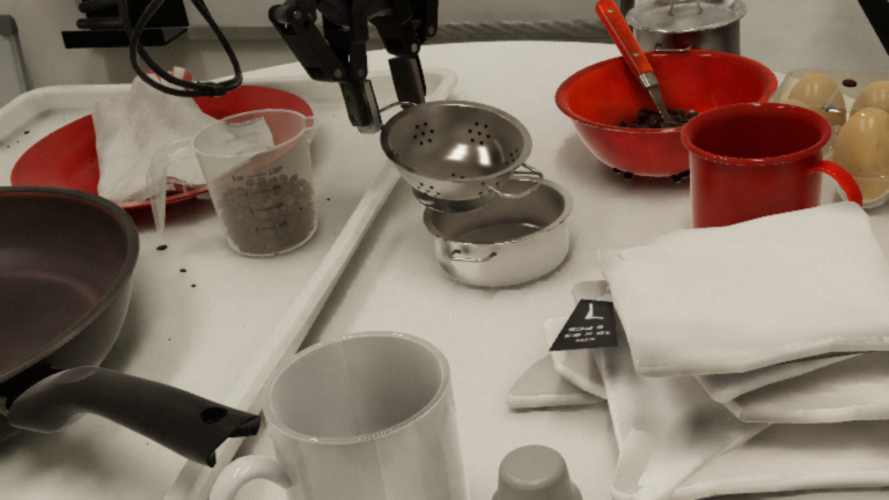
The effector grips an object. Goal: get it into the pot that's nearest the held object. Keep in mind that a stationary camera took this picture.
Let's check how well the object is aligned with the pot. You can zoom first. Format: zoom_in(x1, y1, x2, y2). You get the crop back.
zoom_in(300, 10, 680, 390)
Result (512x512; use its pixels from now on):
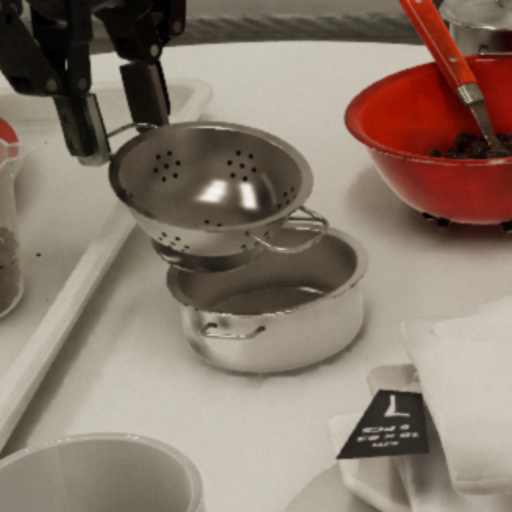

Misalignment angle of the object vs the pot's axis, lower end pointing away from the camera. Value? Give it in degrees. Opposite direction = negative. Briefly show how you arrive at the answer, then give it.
Lower end at (207, 241)
30 mm back along its center line: (210, 191)
If it were straight, that would be at (199, 186)
The difference has a component of 4.1 px towards the camera
At about 0.81 px/mm, that's 4.1 / 0.81 = 5.1 mm
Its top leans asin(5.1 / 30) = 10° that way, so its lower end points away from the camera
Answer: 10

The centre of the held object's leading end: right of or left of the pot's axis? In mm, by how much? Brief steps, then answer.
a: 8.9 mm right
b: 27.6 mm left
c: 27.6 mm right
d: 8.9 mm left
Lower end at (207, 241), pot at (266, 266)
Gap along the axis ≈ 7.4 mm
Pushed straight in, it lands at (209, 254)
Its miss has a component of 55.3 px left
Scale that way ≈ 2.0 px/mm
Offset = 55.3 / 2.0 = 27.6 mm
Answer: b

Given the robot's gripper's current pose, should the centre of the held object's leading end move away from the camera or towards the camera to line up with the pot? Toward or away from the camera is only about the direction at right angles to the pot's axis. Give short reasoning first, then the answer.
Lower end at (207, 241), pot at (266, 266)
Gap along the axis ≈ 7.4 mm
Pushed straight in, it lands at (209, 254)
Its miss has a component of 19.7 px away from the camera
Scale that way ≈ 0.88 px/mm
Offset = 19.7 / 0.88 = 22.4 mm
Answer: towards

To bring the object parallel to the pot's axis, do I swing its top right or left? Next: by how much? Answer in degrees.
9° left

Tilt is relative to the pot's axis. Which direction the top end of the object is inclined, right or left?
It is inclined to the right.

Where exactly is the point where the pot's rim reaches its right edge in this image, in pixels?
(358, 254)

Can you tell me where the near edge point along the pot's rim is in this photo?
(273, 309)

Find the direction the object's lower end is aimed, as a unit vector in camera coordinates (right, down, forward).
[-0.04, 0.79, 0.61]

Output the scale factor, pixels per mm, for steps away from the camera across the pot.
0.9

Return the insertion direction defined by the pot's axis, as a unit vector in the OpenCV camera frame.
[0.13, 0.87, 0.47]

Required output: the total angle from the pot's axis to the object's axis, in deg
14
